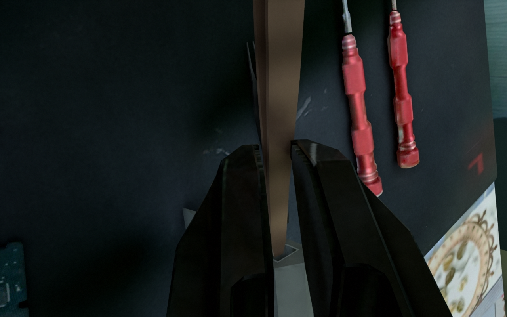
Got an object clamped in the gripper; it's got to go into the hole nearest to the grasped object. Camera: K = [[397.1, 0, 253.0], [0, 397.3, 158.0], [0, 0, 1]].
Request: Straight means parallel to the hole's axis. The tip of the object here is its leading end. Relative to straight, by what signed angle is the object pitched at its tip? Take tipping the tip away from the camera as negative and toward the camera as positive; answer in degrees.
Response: -17.4°
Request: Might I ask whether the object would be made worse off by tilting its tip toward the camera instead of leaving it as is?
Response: No
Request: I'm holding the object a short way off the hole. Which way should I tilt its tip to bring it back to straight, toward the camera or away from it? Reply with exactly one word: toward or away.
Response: toward
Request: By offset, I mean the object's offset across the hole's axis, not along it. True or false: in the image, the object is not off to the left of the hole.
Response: False
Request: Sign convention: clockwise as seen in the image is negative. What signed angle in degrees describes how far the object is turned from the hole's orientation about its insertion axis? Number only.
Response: -14.7
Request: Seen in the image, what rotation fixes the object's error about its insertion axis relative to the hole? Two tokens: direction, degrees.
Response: anticlockwise 14.7
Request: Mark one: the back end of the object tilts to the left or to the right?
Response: right
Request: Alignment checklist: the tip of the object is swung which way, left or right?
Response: left
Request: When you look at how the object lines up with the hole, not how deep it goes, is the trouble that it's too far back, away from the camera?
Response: No
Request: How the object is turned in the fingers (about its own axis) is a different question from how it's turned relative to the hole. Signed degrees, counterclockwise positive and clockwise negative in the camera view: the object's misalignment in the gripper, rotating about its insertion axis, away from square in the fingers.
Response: 26.9°
